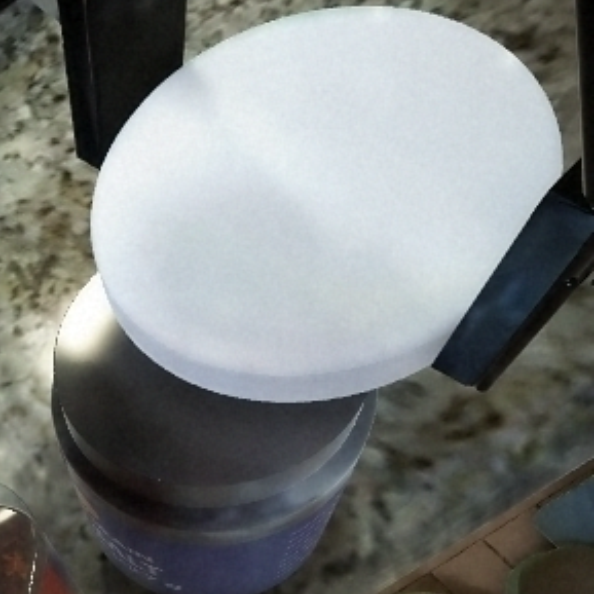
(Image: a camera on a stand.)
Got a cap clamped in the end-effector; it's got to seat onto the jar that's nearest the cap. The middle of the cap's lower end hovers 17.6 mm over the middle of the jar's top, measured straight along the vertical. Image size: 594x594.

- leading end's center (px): (294, 220)
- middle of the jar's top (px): (203, 344)
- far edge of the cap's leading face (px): (303, 57)
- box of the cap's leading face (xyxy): [99, 55, 536, 402]
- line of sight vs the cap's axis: 32°
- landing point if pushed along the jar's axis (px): (284, 284)
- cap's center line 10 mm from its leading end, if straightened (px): (301, 177)

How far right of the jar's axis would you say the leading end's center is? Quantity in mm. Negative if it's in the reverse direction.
13

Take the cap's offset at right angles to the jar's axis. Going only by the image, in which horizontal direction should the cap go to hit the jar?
Leftward

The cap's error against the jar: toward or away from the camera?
Away

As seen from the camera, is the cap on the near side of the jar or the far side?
far

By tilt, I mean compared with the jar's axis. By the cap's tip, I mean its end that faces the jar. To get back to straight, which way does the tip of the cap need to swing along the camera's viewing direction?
Toward the camera

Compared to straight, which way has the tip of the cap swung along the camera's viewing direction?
Away from the camera

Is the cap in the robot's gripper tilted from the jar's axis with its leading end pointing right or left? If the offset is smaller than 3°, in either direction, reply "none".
none

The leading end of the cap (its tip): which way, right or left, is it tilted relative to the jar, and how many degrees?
Right, 2°
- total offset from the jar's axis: 19 mm
